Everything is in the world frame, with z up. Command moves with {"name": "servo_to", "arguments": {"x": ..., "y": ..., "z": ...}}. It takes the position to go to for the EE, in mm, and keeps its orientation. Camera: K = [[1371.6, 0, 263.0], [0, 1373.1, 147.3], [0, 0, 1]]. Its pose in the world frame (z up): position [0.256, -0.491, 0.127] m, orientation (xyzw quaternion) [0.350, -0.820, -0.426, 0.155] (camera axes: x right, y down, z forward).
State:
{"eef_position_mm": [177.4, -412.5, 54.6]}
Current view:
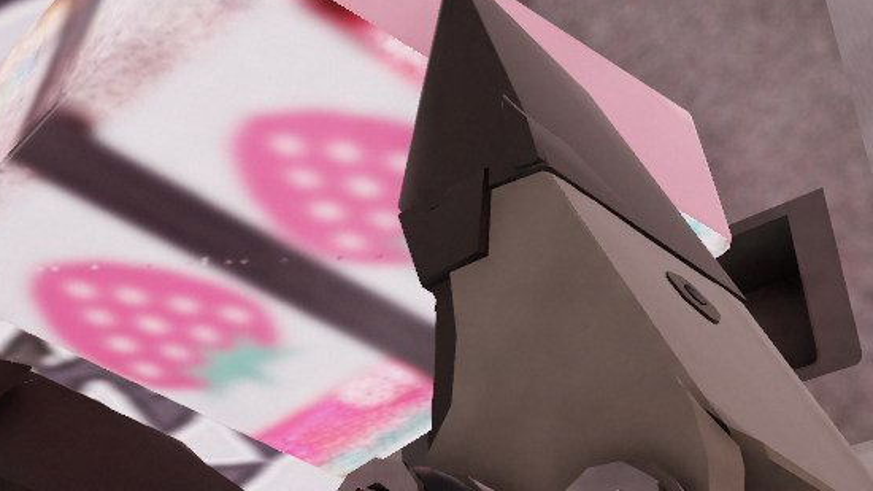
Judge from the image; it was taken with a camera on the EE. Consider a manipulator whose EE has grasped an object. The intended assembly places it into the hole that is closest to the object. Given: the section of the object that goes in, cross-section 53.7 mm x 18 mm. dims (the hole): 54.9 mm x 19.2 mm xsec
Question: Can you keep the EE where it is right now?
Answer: {"name": "servo_to", "arguments": {"x": 177.4, "y": -412.5, "z": 54.6}}
